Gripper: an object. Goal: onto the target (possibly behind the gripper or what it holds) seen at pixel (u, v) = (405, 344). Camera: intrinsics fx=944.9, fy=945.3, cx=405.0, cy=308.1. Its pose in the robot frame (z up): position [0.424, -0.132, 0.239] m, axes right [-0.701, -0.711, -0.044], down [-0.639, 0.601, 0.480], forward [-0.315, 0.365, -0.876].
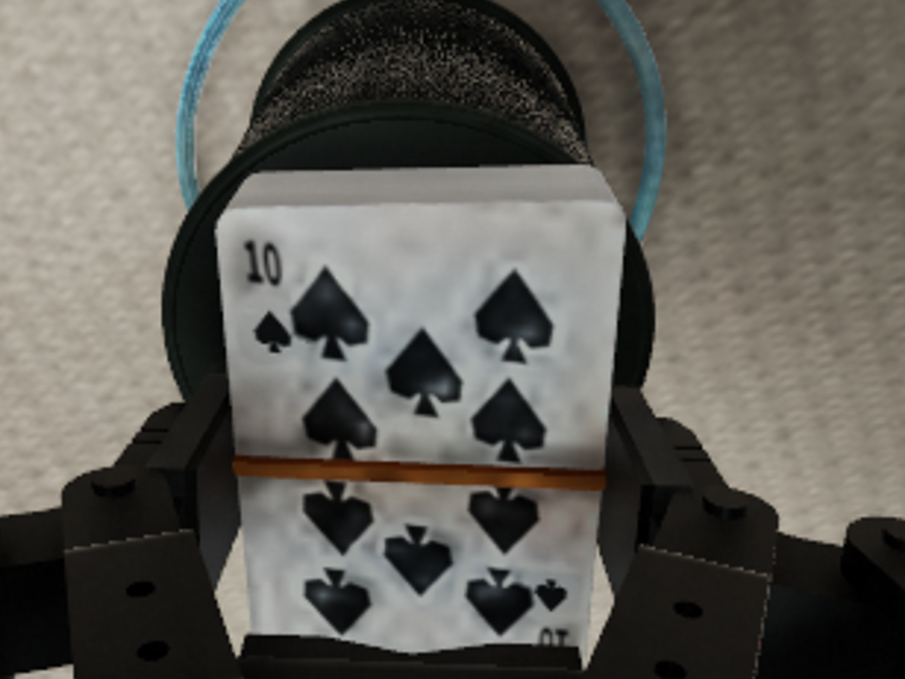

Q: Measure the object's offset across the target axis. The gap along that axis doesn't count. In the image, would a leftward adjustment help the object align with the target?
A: Yes
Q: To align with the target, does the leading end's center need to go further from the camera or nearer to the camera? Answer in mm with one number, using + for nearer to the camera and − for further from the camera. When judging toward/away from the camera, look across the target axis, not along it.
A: 7
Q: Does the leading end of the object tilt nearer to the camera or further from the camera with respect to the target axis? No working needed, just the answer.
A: Further
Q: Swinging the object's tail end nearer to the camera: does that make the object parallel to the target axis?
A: No
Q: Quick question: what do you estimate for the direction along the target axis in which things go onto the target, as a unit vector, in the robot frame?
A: [0.00, 0.00, -1.00]
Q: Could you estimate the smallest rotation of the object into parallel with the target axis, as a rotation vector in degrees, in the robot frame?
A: [-4, -3, 0]
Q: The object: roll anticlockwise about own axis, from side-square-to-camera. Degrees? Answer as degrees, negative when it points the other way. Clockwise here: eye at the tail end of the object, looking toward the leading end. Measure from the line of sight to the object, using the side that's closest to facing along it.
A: 3
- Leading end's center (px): (422, 411)
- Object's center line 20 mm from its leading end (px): (419, 479)
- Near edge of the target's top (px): (420, 101)
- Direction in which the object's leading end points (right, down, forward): [0.04, -0.40, 0.91]
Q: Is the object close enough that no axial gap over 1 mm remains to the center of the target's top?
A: No
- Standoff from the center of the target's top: 9 mm
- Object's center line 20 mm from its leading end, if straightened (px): (418, 488)
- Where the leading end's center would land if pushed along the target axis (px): (423, 382)
